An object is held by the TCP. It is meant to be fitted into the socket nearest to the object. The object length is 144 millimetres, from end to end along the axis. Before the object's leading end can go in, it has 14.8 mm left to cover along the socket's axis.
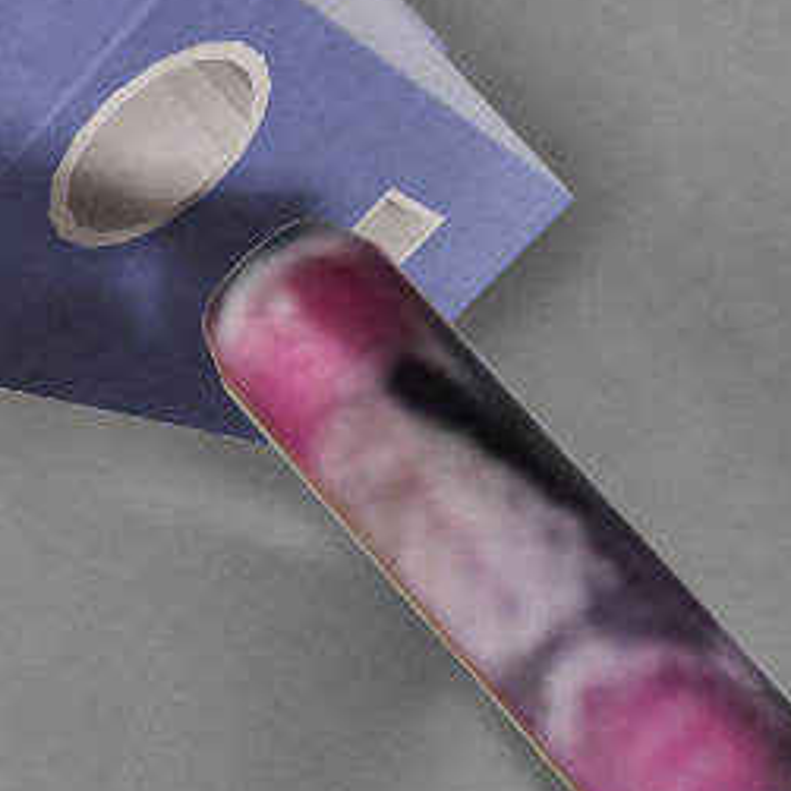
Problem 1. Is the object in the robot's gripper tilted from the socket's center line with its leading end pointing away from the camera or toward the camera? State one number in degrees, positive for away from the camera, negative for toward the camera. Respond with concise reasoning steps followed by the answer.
Leading end at (264, 274)
30 mm back along its center line: (515, 557)
If it were straight, that would be at (498, 558)
The difference has a component of 13.9 px away from the camera
At about 3.77 px/mm, that's 13.9 / 3.77 = 3.7 mm
Its rear end leans asin(3.7 / 30) = 7° that way, so its leading end points toward the camera
Answer: -7
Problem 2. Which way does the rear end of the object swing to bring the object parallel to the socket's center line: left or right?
Left
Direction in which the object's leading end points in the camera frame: [-0.65, -0.73, 0.21]
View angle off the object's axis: 69°
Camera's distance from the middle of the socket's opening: 14.4 cm
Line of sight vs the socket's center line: 56°
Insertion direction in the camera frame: [-0.61, -0.72, 0.33]
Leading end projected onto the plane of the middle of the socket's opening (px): (161, 149)
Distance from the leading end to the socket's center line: 0.2 mm
